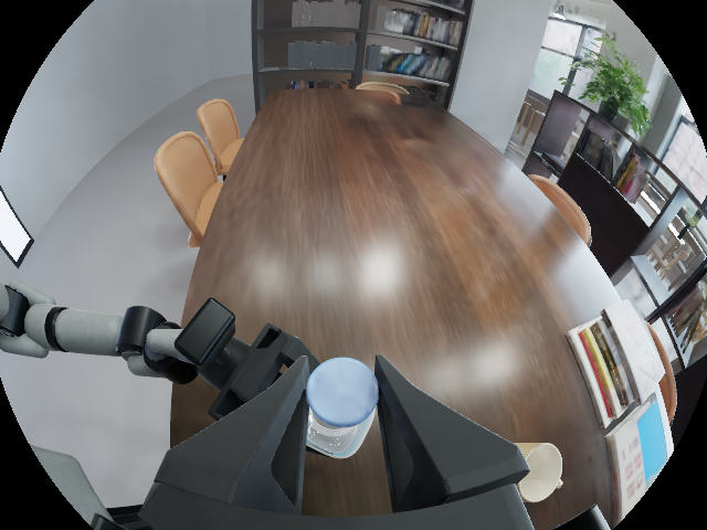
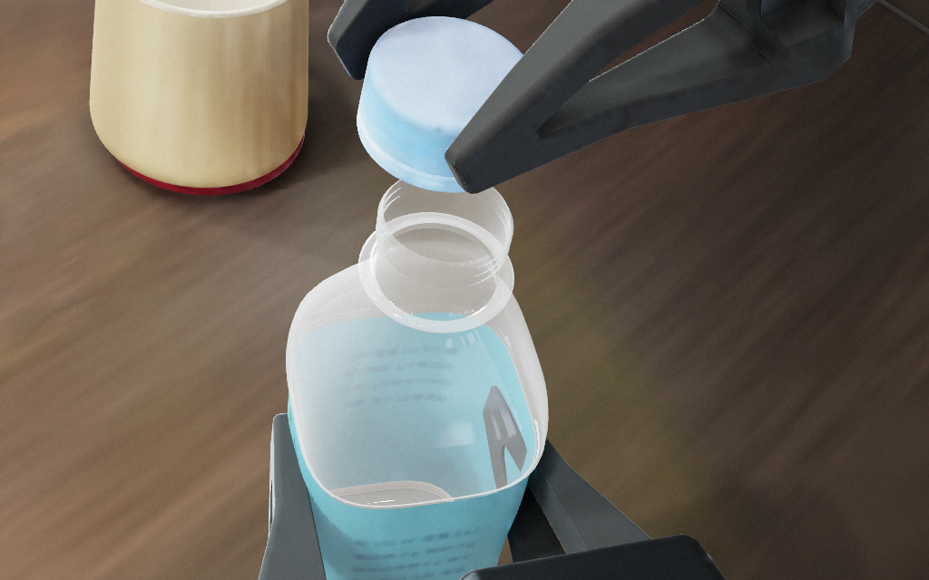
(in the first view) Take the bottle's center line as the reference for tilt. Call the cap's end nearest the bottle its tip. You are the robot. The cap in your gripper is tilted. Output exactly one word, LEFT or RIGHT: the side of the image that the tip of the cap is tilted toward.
RIGHT

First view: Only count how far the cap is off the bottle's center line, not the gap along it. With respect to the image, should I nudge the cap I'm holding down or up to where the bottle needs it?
down

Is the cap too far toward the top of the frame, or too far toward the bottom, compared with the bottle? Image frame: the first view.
Too far toward the top

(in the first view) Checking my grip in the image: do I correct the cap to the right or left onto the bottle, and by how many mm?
Left, 4 mm
